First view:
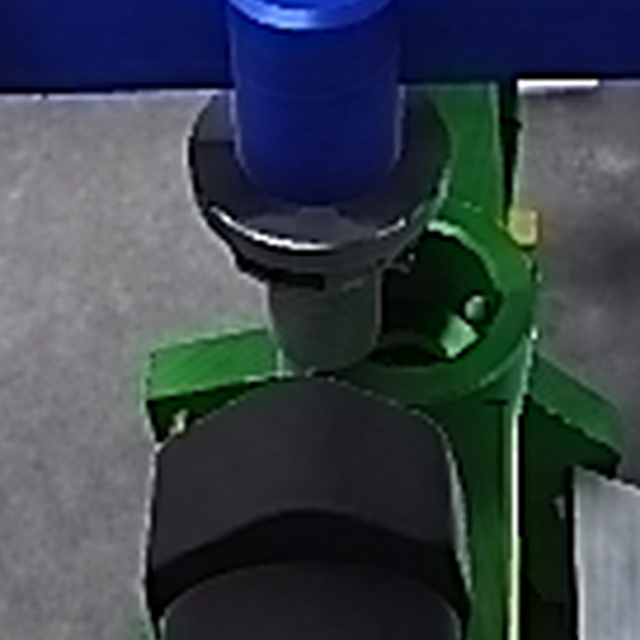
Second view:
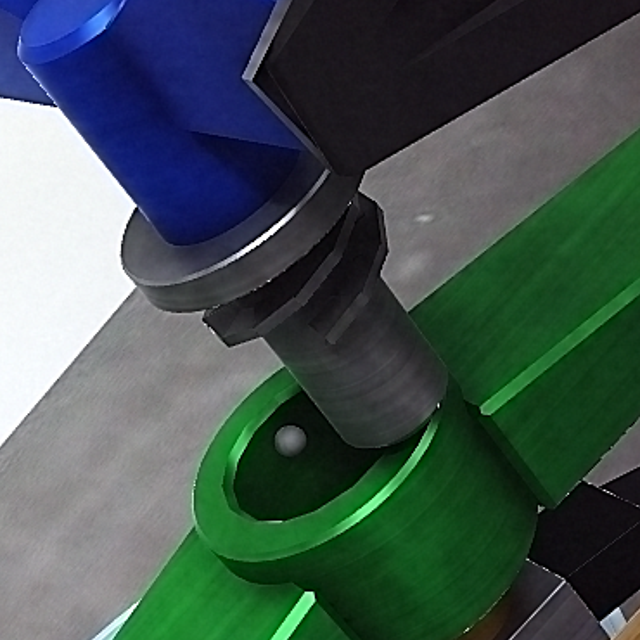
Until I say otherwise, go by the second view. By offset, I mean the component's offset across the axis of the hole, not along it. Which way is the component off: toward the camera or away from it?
Toward the camera, 6.8 mm.
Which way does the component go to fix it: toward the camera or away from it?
Away from the camera, 6.8 mm.
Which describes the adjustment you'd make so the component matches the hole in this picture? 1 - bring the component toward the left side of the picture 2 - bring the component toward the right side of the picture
1
